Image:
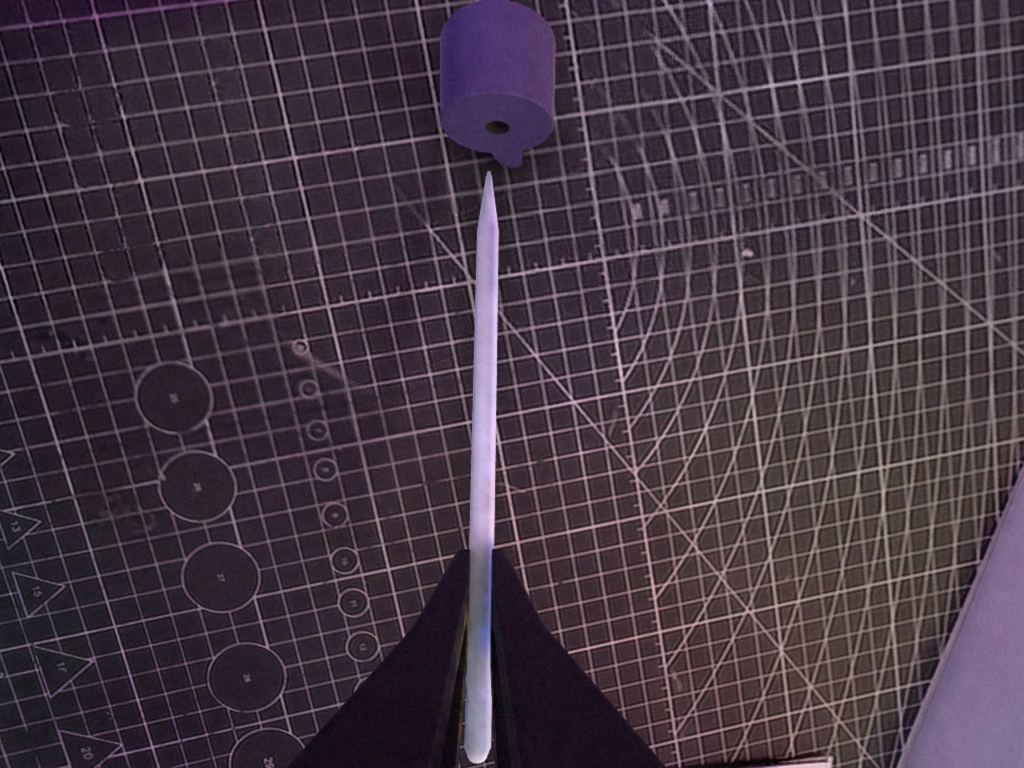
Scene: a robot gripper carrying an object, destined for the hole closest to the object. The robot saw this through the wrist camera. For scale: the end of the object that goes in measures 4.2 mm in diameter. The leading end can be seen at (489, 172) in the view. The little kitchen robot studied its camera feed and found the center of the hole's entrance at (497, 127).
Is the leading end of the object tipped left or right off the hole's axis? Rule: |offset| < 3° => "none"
none

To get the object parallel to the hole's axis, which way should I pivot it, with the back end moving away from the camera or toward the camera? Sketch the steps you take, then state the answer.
If it were straight, the object would be seen about 68° from end-on
It's seen about 54° from end-on
Its back end leans 68 - 54 = 14° toward the camera, so its leading end points away from the camera
Answer: Away

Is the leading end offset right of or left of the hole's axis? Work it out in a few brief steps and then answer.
Leading end at (489, 172), hole at (497, 127)
Gap along the axis ≈ 10.4 mm
Pushed straight in, it lands at (489, 134)
Its miss has a component of 8.3 px left
Scale that way ≈ 3.47 px/mm
Offset = 8.3 / 3.47 = 2.4 mm
Answer: Left

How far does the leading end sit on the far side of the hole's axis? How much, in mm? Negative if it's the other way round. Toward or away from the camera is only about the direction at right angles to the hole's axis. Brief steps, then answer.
Leading end at (489, 172), hole at (497, 127)
Gap along the axis ≈ 10.4 mm
Pushed straight in, it lands at (489, 134)
Its miss has a component of 7.4 px away from the camera
Scale that way ≈ 1.81 px/mm
Offset = 7.4 / 1.81 = 4.1 mm
Answer: 4.1

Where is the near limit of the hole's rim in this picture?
(497, 121)

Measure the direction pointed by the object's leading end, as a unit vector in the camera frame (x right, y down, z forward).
[0.01, -0.99, 0.15]

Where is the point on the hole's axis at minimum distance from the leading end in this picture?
(497, 166)

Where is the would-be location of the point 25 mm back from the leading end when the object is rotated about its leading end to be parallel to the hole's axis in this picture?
(488, 258)
